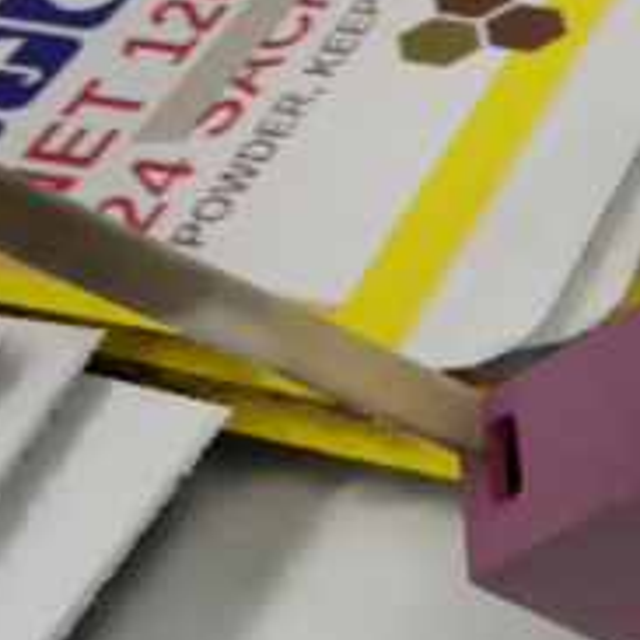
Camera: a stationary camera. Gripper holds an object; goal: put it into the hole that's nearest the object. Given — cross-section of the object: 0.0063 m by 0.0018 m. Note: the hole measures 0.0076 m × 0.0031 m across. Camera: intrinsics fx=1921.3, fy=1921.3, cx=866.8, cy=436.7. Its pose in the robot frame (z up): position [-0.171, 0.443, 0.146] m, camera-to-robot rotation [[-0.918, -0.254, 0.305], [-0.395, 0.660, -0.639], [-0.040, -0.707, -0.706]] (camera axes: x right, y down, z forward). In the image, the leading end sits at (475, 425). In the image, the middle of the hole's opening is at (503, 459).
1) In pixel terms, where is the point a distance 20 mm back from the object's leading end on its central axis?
(251, 323)

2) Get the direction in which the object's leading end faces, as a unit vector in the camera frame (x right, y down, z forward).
[0.63, 0.35, 0.69]

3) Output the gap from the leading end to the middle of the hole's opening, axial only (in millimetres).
1

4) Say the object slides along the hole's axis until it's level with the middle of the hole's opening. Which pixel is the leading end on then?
(481, 429)

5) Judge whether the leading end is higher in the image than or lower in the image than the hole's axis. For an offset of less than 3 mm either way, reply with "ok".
ok

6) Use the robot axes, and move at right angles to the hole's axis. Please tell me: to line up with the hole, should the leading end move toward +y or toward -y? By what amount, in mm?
2 mm +y

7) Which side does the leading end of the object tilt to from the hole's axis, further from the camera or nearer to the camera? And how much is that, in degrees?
5° nearer

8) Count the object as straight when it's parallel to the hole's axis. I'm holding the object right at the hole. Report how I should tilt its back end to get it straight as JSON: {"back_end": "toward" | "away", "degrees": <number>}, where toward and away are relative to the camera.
{"back_end": "toward", "degrees": 5}

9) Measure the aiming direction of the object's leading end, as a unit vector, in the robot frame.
[-0.46, -0.46, -0.76]

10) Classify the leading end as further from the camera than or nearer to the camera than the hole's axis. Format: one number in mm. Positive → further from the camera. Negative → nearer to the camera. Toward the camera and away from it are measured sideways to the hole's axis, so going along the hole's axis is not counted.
4

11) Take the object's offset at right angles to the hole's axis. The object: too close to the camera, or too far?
Too far

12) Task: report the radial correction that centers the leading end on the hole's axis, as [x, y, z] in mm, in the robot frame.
[-3.4, 2.4, 0.2]

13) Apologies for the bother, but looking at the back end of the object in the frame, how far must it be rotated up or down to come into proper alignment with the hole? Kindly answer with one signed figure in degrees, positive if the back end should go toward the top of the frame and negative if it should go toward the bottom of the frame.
+4°

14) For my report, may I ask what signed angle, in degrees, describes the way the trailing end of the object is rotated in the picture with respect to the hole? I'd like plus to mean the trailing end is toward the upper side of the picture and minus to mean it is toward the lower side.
-4°
